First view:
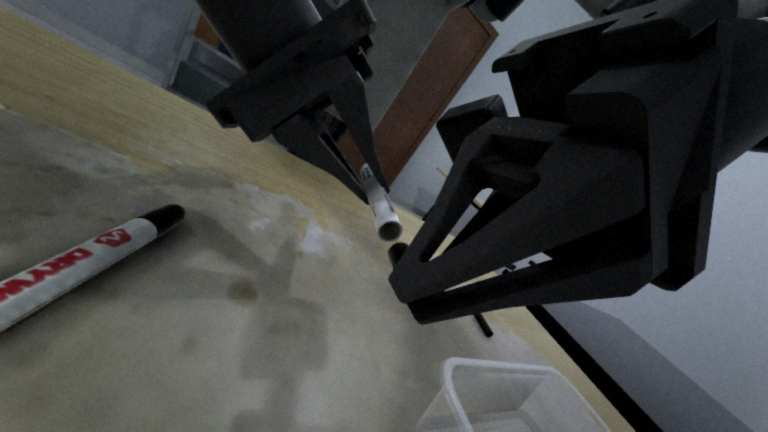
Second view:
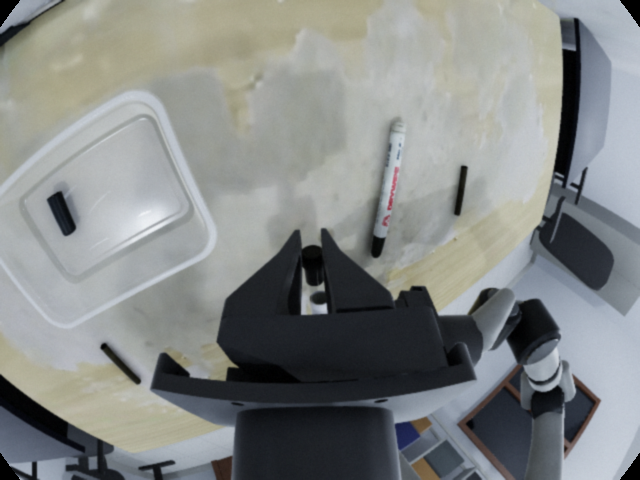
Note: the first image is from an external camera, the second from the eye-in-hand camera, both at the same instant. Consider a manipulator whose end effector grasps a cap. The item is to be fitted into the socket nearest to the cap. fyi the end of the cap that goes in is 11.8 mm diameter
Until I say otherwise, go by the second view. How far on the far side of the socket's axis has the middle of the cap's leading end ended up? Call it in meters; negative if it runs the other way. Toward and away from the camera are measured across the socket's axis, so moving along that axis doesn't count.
-0.0001
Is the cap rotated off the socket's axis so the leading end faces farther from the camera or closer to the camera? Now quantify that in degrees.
farther, 3°
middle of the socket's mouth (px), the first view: (390, 231)
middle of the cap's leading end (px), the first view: (398, 251)
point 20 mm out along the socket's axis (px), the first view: (398, 253)
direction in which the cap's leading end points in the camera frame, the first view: [-0.22, -0.44, 0.87]
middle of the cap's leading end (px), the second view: (314, 280)
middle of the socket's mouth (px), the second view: (319, 297)
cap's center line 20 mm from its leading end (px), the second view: (312, 256)
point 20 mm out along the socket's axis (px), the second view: (317, 275)
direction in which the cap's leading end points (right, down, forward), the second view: [0.06, 0.80, 0.59]
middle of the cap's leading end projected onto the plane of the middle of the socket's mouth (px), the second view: (316, 298)
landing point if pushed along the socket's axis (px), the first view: (392, 234)
